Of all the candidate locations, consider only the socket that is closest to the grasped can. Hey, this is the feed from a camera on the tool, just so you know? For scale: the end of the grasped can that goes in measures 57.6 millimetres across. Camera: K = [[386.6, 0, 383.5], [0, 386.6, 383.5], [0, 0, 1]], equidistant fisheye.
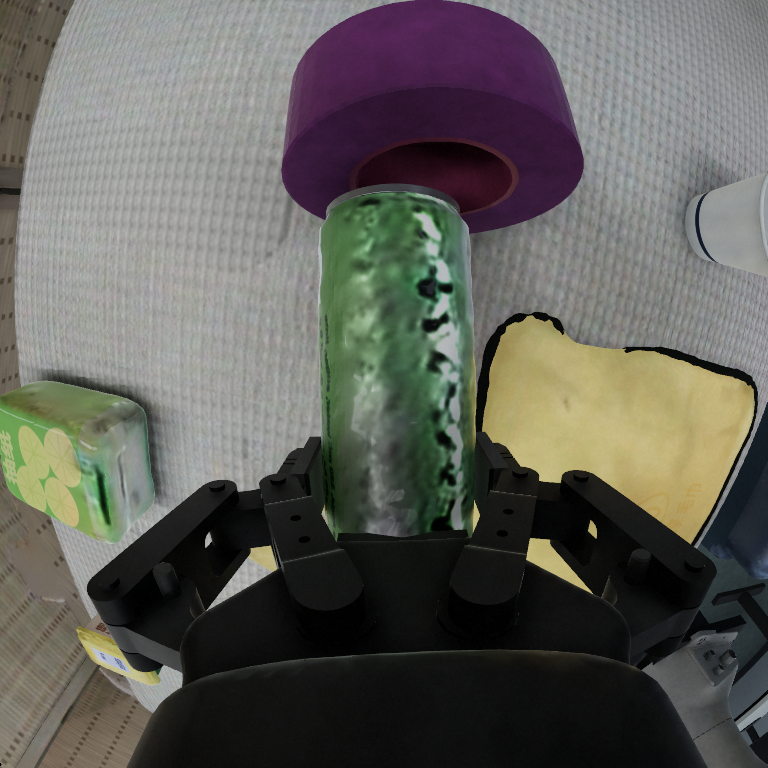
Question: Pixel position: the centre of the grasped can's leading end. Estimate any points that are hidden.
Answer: (392, 213)
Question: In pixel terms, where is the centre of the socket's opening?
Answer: (433, 185)
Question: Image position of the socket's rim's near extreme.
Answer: (436, 140)
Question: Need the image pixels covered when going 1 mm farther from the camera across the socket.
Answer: 1.2
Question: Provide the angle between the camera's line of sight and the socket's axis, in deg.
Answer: 61.0
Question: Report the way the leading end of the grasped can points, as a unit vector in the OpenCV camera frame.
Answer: [-0.02, -1.00, -0.03]
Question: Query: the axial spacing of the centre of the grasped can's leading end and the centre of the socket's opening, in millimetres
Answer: 12.4
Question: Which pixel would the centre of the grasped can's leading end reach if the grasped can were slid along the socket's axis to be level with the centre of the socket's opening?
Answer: (392, 186)
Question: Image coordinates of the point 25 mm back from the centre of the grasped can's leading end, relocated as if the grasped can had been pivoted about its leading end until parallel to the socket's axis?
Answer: (394, 273)
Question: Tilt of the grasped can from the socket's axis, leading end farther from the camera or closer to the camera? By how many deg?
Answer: 1.4 degrees closer
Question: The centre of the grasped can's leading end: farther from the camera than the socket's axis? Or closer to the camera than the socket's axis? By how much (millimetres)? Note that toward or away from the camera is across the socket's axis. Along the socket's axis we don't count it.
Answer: 0.1 mm farther
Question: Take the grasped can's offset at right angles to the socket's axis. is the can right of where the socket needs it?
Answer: no
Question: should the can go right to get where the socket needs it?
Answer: yes
